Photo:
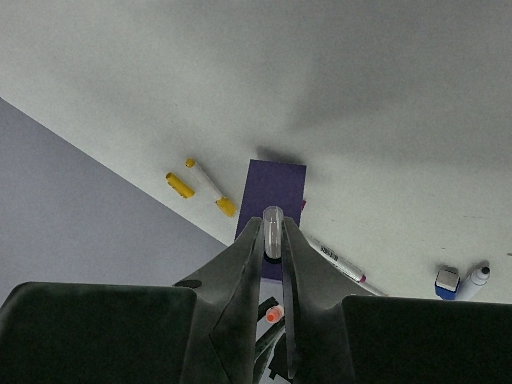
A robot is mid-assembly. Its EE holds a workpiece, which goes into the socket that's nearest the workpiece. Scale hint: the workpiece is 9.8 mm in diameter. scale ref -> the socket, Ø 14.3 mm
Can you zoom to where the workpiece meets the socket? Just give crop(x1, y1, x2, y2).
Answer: crop(220, 200, 320, 300)
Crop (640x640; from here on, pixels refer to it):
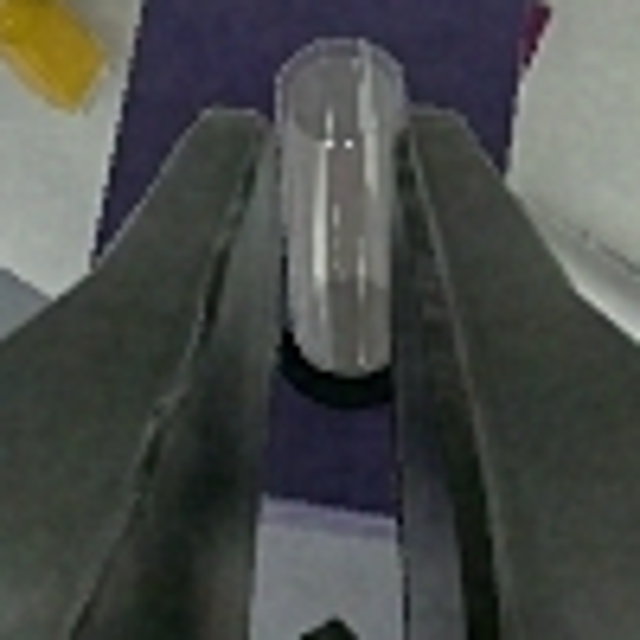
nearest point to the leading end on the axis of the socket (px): x=350, y=321
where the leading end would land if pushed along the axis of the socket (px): x=350, y=325
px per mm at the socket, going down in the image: 11.7
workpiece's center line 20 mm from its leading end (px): x=345, y=198
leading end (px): x=350, y=321
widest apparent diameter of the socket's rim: 170 px
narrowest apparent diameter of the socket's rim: 167 px
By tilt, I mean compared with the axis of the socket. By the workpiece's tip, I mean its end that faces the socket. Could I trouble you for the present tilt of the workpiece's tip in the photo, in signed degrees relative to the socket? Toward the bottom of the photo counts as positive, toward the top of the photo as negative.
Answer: +16°
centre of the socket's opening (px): x=351, y=325
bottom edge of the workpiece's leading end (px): x=351, y=375
